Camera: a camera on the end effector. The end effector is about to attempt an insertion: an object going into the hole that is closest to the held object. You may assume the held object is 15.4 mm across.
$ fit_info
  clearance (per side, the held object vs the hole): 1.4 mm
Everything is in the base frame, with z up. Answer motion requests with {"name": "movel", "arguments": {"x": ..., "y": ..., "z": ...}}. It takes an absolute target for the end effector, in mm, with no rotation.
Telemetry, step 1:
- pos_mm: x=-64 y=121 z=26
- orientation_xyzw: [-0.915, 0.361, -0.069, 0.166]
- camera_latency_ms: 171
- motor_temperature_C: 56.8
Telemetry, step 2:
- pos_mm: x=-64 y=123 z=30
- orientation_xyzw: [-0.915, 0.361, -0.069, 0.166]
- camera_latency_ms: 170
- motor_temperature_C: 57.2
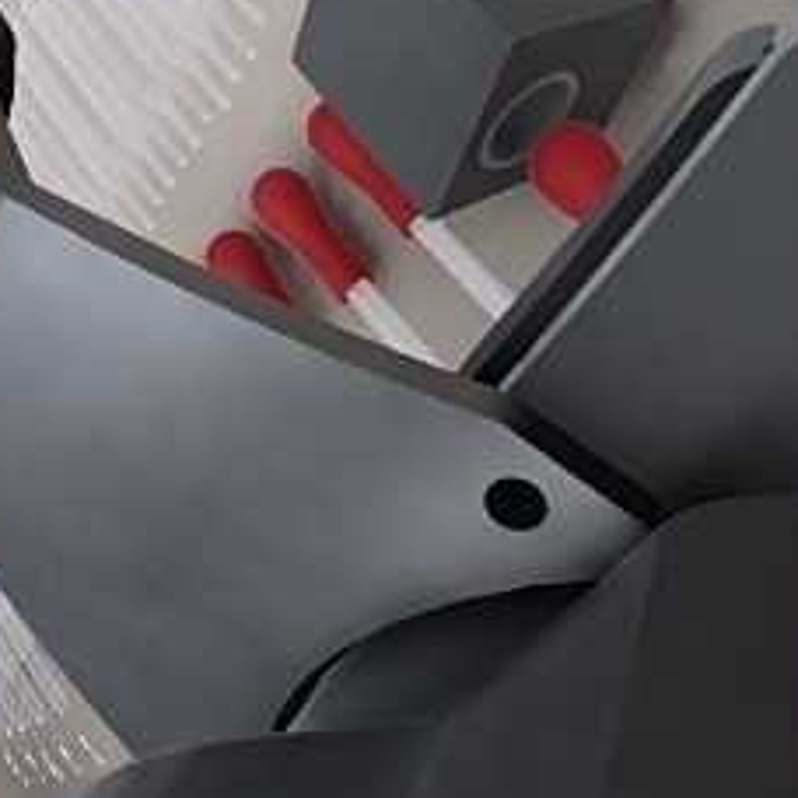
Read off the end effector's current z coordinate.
30

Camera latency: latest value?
170 ms
